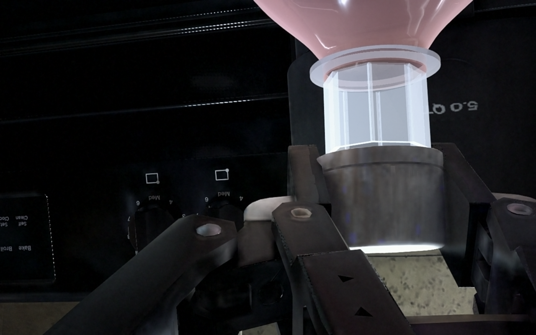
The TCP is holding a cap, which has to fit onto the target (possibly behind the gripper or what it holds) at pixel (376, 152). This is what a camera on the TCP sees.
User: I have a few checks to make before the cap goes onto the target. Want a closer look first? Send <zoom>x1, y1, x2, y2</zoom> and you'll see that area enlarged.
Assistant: <zoom>270, 60, 500, 290</zoom>
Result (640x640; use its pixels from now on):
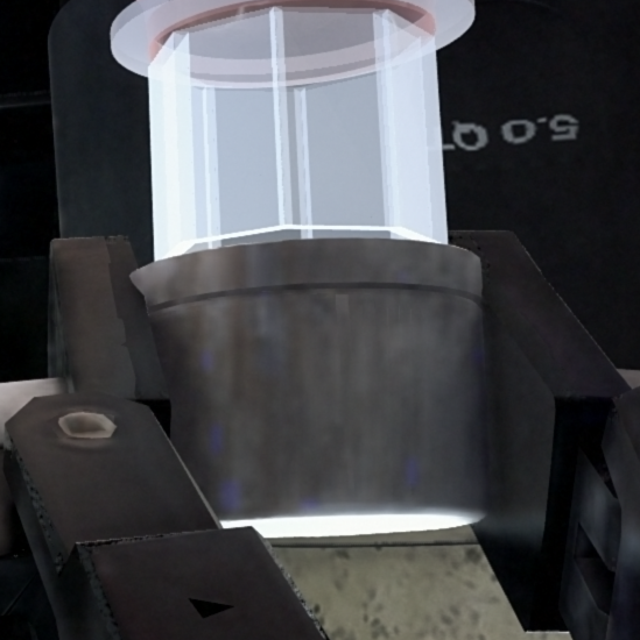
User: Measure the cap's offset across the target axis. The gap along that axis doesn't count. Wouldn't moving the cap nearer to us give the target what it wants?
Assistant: No
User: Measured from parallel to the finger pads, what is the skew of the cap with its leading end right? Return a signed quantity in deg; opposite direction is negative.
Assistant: 0
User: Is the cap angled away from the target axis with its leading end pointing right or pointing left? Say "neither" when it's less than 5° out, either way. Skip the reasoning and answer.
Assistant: neither
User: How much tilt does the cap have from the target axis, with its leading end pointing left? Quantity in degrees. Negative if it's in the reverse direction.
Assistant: 1
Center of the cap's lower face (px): (298, 270)
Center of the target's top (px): (296, 257)
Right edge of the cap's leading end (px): (480, 258)
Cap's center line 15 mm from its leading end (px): (309, 433)
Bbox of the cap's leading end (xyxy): [125, 229, 479, 304]
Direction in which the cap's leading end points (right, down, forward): [-0.03, -0.98, 0.20]
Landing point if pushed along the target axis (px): (297, 253)
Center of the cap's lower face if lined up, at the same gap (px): (297, 274)
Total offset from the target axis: 1.7 mm
